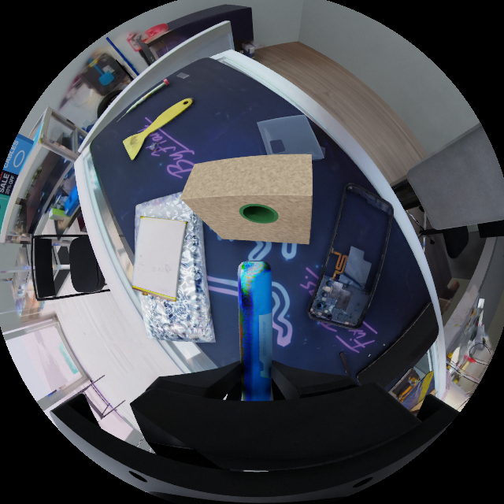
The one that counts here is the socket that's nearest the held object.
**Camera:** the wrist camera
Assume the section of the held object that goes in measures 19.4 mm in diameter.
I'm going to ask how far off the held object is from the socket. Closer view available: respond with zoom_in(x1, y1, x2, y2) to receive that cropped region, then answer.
zoom_in(130, 140, 360, 370)
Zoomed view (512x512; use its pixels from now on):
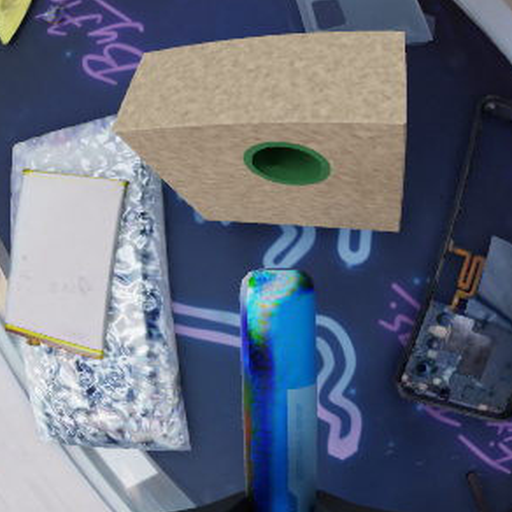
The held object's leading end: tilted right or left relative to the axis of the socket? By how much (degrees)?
Left, 10°
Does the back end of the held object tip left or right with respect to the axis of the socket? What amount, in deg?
Right, 10°
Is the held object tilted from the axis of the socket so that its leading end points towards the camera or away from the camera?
Towards
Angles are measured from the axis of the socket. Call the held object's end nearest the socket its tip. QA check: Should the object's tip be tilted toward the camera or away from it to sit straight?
The tip should be tilted 11° away from the camera.
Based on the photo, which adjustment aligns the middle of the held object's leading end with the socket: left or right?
Left
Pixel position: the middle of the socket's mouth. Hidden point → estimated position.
[286, 165]
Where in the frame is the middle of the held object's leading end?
[277, 268]
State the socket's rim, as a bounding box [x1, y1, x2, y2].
[251, 146, 322, 181]
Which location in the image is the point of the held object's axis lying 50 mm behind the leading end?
[279, 452]
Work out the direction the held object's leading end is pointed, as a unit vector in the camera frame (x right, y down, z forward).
[-0.01, -1.00, 0.09]
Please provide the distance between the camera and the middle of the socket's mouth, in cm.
11.5 cm
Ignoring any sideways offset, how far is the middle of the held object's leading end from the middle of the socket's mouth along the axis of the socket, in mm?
30 mm
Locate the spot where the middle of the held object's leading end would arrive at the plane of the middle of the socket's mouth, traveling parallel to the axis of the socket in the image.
[294, 166]
